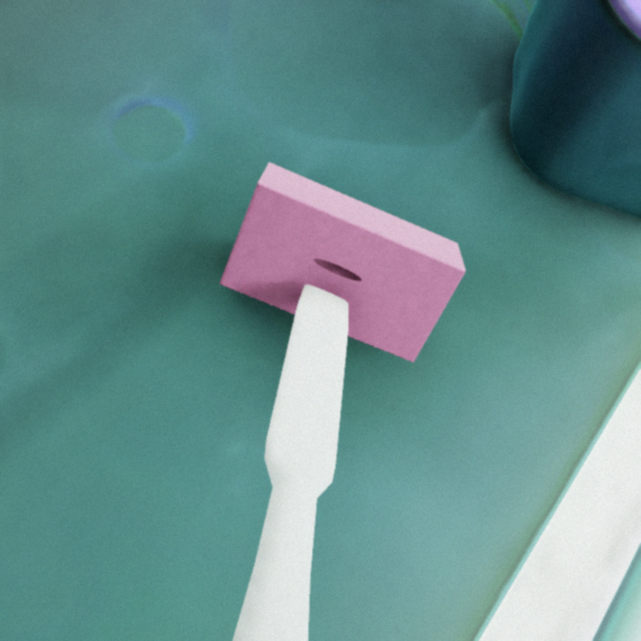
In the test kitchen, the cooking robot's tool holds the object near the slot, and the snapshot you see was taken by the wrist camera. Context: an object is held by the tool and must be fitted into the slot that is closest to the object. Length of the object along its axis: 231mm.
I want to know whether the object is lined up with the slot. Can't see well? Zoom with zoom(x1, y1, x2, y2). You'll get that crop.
zoom(220, 220, 410, 410)
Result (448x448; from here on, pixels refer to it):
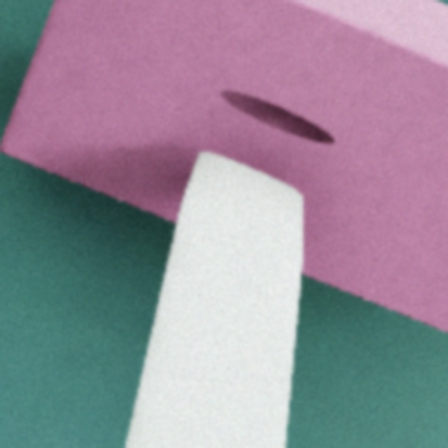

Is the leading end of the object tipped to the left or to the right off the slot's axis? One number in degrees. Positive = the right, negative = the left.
-0.2

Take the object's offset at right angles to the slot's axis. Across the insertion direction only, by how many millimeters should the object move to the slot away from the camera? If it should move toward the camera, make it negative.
-6 mm

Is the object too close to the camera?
No.

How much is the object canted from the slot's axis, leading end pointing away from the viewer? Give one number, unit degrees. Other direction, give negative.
1.4

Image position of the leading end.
(251, 170)

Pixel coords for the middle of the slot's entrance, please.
(277, 117)

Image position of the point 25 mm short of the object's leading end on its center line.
(240, 247)

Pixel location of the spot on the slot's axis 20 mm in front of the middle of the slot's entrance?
(270, 175)

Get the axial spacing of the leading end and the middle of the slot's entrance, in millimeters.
7

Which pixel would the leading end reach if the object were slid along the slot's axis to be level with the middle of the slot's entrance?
(254, 152)

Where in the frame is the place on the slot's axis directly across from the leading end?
(275, 135)

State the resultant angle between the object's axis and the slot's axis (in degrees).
1.4
